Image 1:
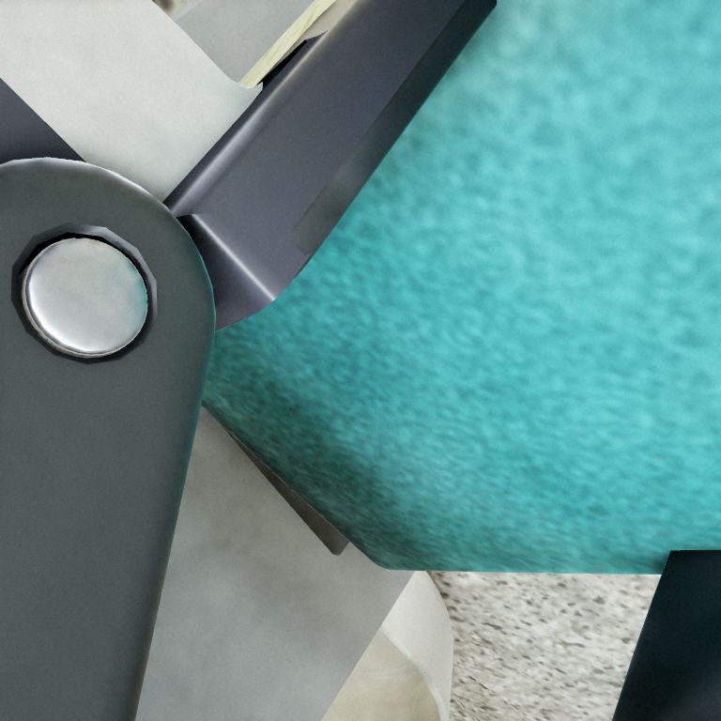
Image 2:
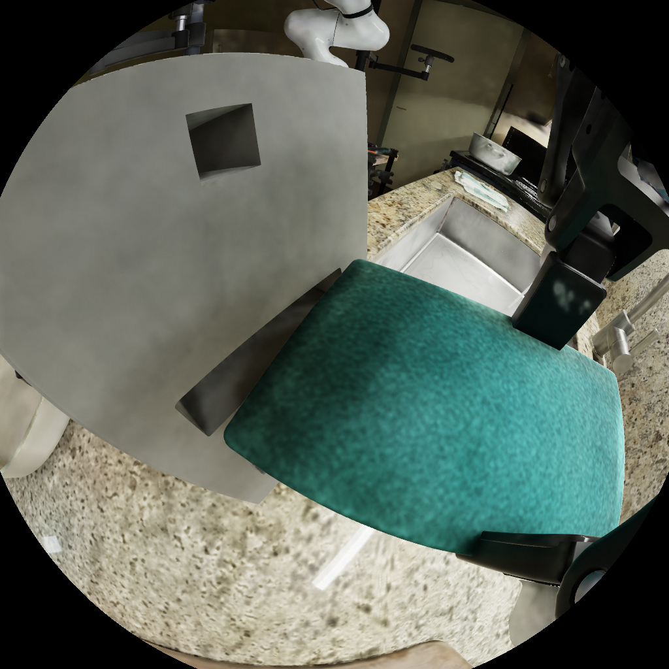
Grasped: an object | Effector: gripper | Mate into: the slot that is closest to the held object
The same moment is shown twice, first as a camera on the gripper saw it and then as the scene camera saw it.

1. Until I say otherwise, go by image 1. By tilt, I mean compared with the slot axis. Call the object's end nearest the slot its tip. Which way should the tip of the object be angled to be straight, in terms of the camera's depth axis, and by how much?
Toward the camera, 3°

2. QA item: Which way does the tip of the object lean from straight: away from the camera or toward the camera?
The tip leans 3° away from the camera.

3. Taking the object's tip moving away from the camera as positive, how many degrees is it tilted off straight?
3°

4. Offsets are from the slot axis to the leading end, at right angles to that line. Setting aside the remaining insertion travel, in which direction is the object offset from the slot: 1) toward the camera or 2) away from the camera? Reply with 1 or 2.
1

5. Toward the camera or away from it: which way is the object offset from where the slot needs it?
Toward

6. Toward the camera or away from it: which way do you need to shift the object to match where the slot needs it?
Away

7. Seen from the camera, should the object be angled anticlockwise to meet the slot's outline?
No

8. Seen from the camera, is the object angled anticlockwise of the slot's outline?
Yes

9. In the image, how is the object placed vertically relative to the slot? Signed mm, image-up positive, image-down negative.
-1.7 mm

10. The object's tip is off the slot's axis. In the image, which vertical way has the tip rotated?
Down
